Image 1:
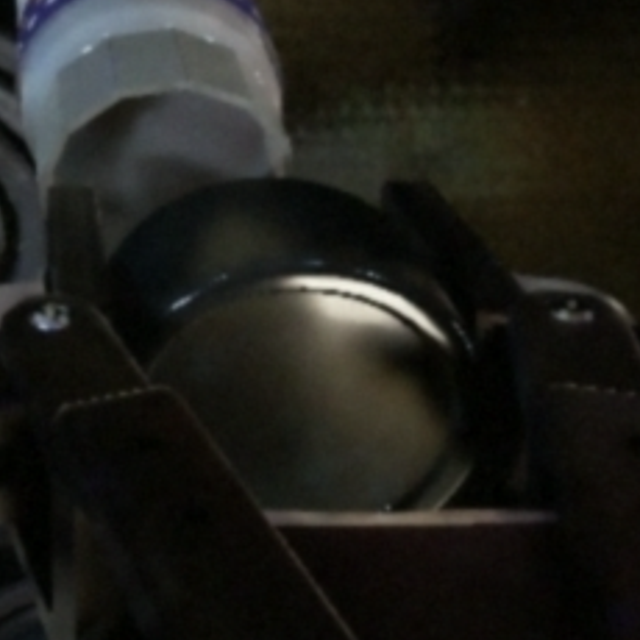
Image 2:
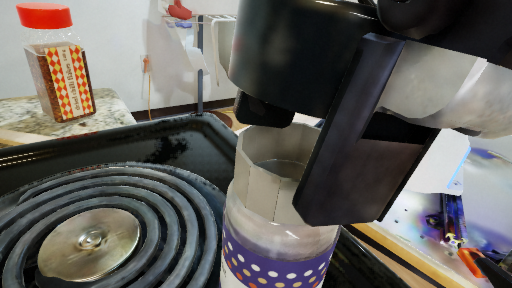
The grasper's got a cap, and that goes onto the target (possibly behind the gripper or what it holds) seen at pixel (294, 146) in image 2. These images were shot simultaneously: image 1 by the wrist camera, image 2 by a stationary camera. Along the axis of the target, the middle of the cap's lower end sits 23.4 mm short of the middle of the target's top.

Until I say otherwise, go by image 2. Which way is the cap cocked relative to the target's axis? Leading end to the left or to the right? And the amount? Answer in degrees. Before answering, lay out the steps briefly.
Leading end at [311, 91]
20 mm back along its center line: [336, 8]
If it were straight, that would be at [329, 7]
The difference has a component of 7.4 px to the right
At about 4.47 px/mm, that's 7.4 / 4.47 = 1.7 mm
Its back end leans asin(1.7 / 20) = 5° that way, so its leading end points to the left
Answer: 5° left

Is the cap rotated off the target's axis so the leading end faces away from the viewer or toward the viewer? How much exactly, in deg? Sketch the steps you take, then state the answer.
If it were straight, the cap would be seen about 71° from end-on
It's seen about 74° from end-on
Its back end leans 74 - 71 = 3° away from the viewer, so its leading end points toward the viewer
Answer: 3° toward

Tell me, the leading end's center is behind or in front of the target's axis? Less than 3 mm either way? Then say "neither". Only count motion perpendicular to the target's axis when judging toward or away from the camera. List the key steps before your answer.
Image 2: leading end at [311, 91], target at [294, 146]
Image 1: leading end at [258, 318], target at [166, 193]
Let g be the gap along the axis, d the offset away from image 2's camera, and s the offset to the right in image 2
s ≈ 1.5 mm
In image 2 it looks 15.0 mm out along the axis: 0.86 g + 0.5 d = 15.0
In image 1 it looks 18.6 mm out along the axis: 0.59 g - 0.56 d - 0.58 s = 18.6
Solving: g = 23.4 mm, d = -10.2 mm
Answer: in front

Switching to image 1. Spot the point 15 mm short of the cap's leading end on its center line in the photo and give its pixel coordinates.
[282, 391]

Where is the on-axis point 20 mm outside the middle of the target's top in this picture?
[185, 278]

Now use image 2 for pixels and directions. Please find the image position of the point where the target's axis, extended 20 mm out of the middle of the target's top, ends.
[305, 90]

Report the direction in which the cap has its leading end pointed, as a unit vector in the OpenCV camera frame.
[-0.19, 0.86, 0.47]

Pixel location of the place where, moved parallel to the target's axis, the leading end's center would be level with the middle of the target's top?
[295, 164]

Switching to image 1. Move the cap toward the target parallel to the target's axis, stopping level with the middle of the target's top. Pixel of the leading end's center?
[228, 214]

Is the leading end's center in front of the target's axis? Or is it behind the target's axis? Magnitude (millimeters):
6.4 mm behind
